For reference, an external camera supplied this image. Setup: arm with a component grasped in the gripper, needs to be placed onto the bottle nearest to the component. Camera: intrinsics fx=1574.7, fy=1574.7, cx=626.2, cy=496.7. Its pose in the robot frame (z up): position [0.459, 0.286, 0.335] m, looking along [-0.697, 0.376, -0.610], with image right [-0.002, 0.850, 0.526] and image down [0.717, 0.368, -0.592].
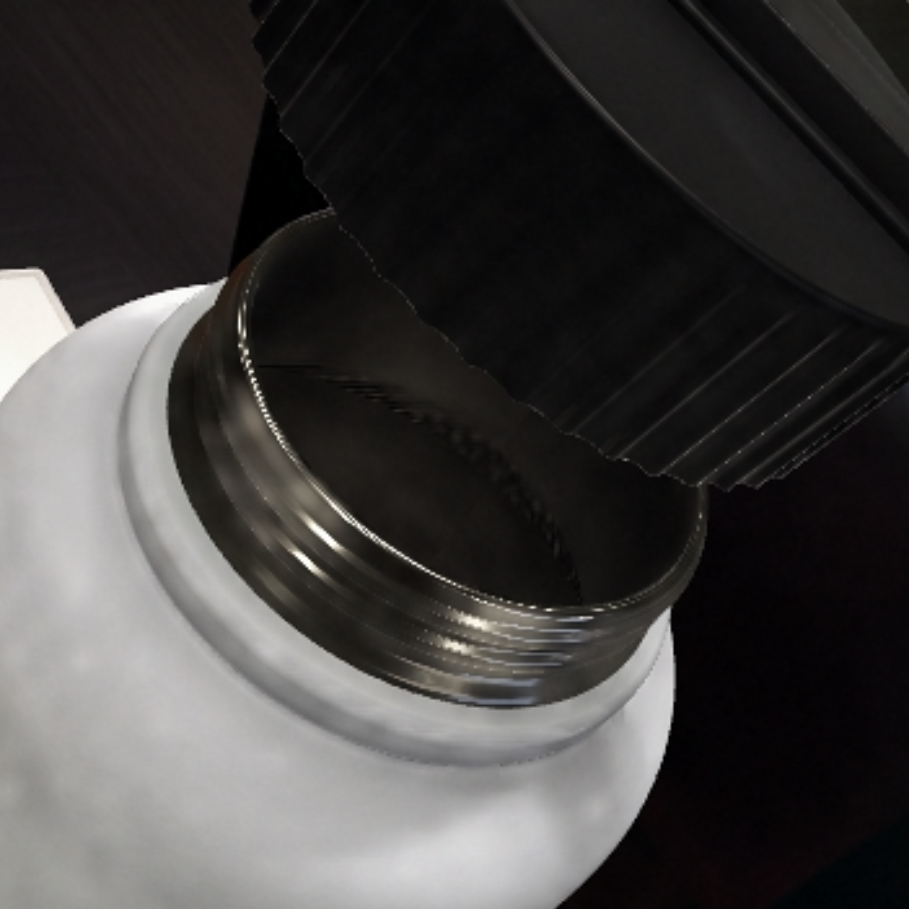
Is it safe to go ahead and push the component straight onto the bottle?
Not yet. Swing the component's top 8° left and 5° towards the camera, pivoting on its lower end. Move the component 6 mm right and 3 mm away from the camera. Then guide it straight on.

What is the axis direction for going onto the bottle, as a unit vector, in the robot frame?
[0.00, 0.00, -1.00]

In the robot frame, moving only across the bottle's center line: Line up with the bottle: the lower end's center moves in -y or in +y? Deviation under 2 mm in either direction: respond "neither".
+y

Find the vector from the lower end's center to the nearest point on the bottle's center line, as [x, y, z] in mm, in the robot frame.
[-1.0, 6.6, 0.0]

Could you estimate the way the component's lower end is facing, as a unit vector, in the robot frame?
[0.04, -0.15, -0.99]
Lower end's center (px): (562, 195)
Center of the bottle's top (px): (490, 394)
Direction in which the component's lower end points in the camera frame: [-0.65, 0.56, 0.52]
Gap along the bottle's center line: 27 mm
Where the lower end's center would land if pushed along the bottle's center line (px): (435, 376)
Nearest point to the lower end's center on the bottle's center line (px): (621, 219)
